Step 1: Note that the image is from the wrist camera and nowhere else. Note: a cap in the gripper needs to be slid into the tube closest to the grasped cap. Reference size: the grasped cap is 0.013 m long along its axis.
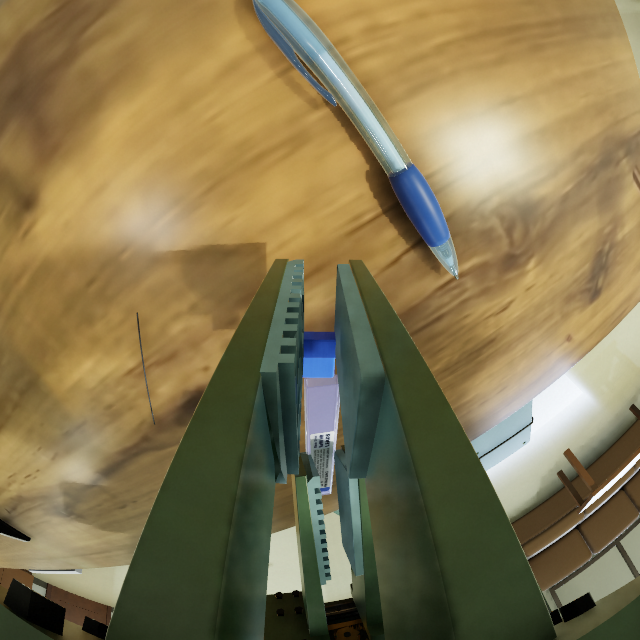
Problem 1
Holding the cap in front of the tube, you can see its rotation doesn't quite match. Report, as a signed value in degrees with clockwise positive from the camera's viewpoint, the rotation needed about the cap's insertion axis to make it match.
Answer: -10 degrees
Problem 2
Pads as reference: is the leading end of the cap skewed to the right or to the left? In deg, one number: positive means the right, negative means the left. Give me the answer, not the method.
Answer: 0
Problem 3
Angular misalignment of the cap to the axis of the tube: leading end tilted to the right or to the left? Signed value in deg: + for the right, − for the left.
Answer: 0
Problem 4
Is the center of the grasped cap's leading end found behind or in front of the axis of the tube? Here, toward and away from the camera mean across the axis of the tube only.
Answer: in front
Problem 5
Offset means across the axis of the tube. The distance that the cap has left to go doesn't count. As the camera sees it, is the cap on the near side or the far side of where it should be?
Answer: the near side
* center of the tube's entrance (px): [322, 381]
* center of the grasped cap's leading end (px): [317, 374]
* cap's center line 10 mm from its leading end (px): [317, 344]
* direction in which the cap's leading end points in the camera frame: [-0.02, 0.89, 0.46]
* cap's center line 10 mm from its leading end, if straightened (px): [317, 345]
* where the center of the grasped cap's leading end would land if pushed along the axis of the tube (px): [317, 385]
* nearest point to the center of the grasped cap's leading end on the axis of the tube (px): [322, 370]
